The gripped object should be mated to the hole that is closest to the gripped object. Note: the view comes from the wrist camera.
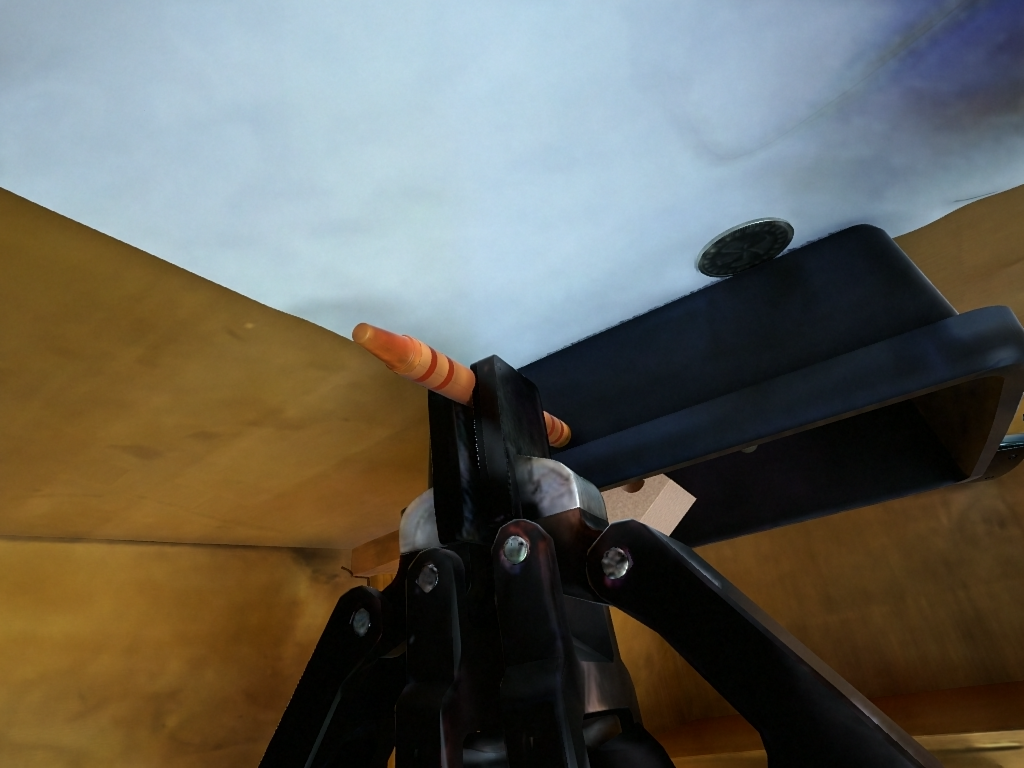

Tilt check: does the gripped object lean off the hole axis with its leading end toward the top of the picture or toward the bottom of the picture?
up
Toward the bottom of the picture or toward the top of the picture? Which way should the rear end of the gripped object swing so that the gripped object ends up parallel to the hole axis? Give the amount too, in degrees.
up, 2 degrees
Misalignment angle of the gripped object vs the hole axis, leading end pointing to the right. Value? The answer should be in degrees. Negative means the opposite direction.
1
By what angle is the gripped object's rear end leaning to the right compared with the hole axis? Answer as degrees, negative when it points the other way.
-1
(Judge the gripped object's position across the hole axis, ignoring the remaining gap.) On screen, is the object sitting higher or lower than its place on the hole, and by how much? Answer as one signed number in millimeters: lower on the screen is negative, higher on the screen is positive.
+0.9 mm
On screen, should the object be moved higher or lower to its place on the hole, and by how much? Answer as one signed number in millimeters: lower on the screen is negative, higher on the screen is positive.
-0.9 mm
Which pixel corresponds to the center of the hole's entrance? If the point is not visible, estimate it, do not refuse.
(631, 479)
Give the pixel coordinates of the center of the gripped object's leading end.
(559, 435)
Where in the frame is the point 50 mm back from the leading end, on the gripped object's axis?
(468, 388)
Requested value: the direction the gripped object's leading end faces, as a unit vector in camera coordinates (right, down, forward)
[0.47, 0.28, 0.83]
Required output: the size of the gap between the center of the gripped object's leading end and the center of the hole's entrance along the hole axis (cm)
6.53 cm
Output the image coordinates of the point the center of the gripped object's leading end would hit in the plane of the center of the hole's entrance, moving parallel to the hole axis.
(627, 477)
